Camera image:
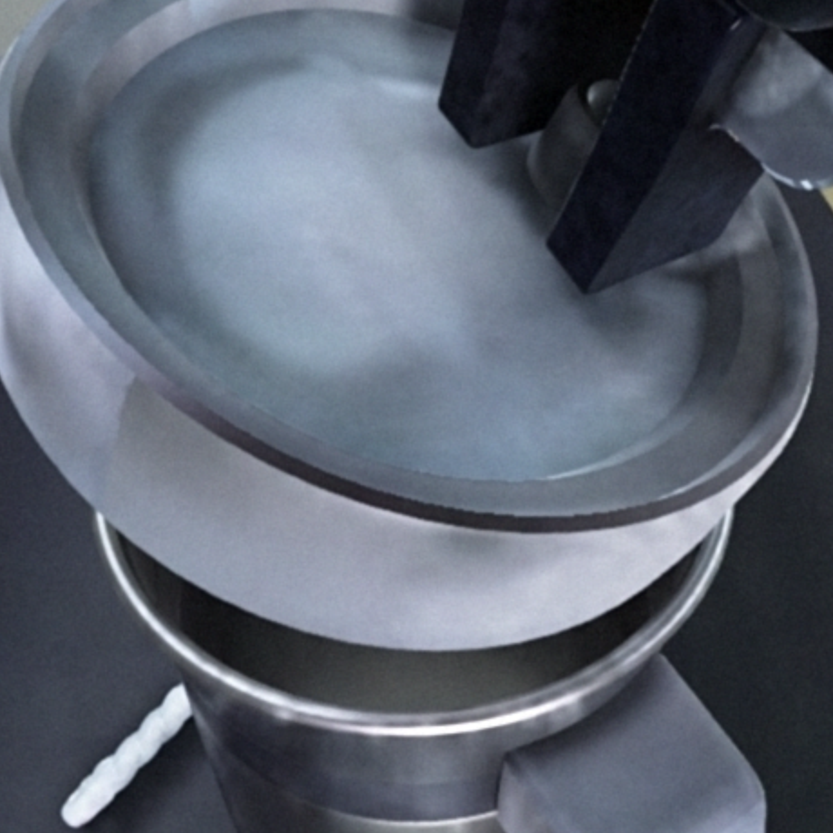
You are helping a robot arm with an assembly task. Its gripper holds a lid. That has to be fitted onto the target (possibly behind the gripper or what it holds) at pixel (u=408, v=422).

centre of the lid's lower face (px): (396, 250)
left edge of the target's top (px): (90, 435)
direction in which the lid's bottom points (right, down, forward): [-0.27, 0.45, 0.85]
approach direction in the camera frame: [0.05, 0.67, 0.74]
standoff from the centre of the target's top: 20.6 mm
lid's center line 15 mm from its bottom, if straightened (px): (390, 133)

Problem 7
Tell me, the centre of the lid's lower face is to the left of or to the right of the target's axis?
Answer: left

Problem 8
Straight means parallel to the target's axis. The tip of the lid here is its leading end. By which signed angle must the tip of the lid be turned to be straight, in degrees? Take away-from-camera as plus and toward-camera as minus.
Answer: -14.6°

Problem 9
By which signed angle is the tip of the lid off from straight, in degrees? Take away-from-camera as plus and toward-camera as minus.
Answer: +14.6°

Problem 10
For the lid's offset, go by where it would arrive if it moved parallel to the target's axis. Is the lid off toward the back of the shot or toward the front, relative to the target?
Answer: Toward the back

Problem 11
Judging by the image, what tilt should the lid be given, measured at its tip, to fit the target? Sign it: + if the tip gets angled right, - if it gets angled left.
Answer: 18.4°

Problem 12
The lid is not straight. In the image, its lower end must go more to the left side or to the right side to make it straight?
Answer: right
